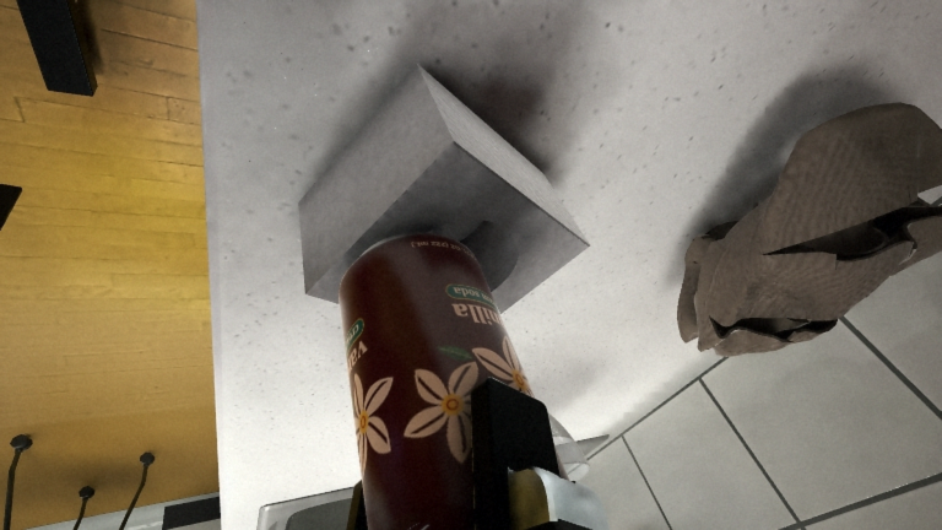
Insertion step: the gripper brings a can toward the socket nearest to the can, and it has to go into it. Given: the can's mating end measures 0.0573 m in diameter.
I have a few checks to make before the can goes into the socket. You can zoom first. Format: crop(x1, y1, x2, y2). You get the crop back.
crop(200, 50, 680, 530)
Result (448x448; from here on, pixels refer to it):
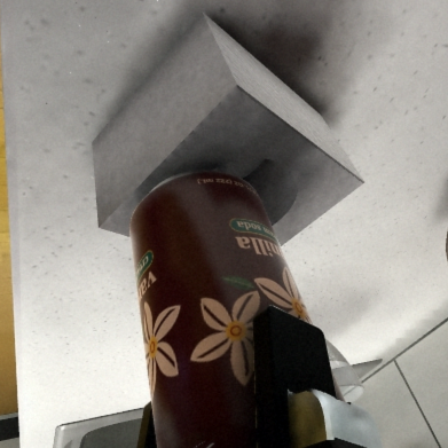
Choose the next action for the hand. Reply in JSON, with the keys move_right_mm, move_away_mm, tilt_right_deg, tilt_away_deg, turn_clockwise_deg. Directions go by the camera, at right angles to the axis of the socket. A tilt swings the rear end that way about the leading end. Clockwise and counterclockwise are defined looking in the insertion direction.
{"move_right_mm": 20.2, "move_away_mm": 10.4, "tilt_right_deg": 0, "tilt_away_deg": 1, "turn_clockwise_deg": 0}
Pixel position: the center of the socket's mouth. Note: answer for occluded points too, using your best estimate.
[240, 204]
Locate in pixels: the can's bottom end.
[194, 206]
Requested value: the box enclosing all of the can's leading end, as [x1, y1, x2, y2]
[139, 167, 245, 239]
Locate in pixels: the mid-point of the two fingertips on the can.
[226, 357]
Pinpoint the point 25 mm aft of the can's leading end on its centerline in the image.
[206, 252]
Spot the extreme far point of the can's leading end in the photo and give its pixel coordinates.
[205, 235]
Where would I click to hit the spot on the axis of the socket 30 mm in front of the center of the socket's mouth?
[259, 256]
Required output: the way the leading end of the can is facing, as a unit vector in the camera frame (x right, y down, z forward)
[-0.29, -0.73, 0.62]
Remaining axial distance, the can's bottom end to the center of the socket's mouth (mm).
1 mm
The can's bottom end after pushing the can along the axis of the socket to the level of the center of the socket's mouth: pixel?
[193, 204]
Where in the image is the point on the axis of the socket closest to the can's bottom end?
[240, 206]
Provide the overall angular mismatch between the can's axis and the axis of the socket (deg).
1
